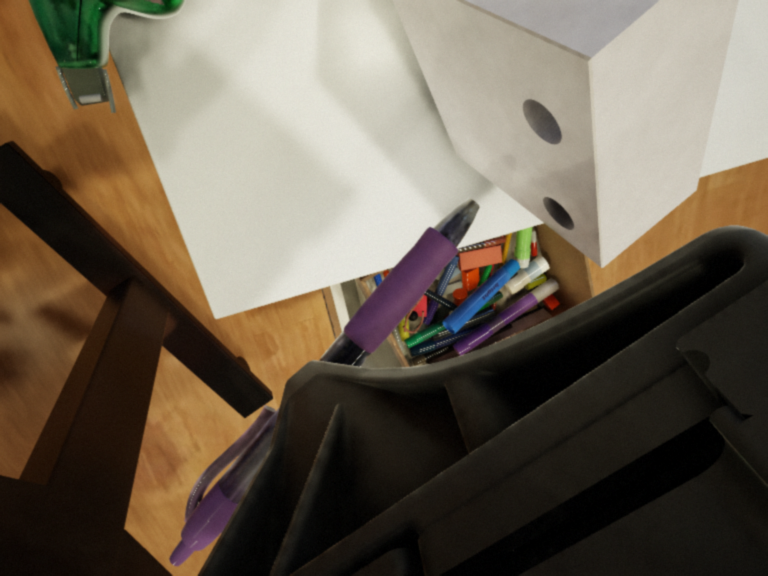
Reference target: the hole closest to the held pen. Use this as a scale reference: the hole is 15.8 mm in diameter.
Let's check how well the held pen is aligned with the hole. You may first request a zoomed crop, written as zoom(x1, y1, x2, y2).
zoom(300, 90, 580, 370)
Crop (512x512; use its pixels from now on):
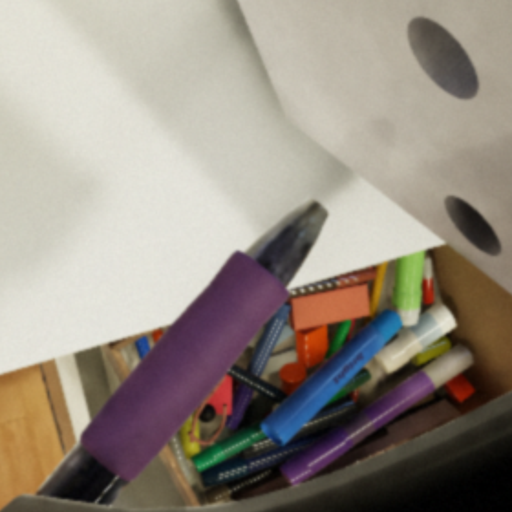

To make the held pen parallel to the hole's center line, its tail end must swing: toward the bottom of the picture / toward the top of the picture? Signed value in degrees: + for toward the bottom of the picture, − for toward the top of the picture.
-10.1

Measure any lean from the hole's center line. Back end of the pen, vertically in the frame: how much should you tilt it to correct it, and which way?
10.1°, up

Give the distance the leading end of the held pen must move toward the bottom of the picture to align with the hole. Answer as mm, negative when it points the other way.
-5

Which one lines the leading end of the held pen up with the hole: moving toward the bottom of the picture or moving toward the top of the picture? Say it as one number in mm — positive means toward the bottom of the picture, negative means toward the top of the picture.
-5

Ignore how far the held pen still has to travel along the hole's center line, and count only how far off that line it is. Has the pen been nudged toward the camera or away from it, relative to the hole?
Away from it

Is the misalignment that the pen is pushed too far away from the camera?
Yes

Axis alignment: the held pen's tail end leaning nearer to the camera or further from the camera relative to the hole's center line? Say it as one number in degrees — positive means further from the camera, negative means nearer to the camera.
0.4

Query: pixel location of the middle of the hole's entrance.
(441, 59)

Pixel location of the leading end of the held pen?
(318, 206)

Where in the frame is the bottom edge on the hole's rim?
(473, 98)

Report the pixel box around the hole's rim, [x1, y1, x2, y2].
[407, 17, 478, 99]

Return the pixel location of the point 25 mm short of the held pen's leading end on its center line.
(219, 324)

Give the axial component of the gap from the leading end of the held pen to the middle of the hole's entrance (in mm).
29 mm

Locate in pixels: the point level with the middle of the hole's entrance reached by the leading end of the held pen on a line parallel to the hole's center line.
(457, 89)
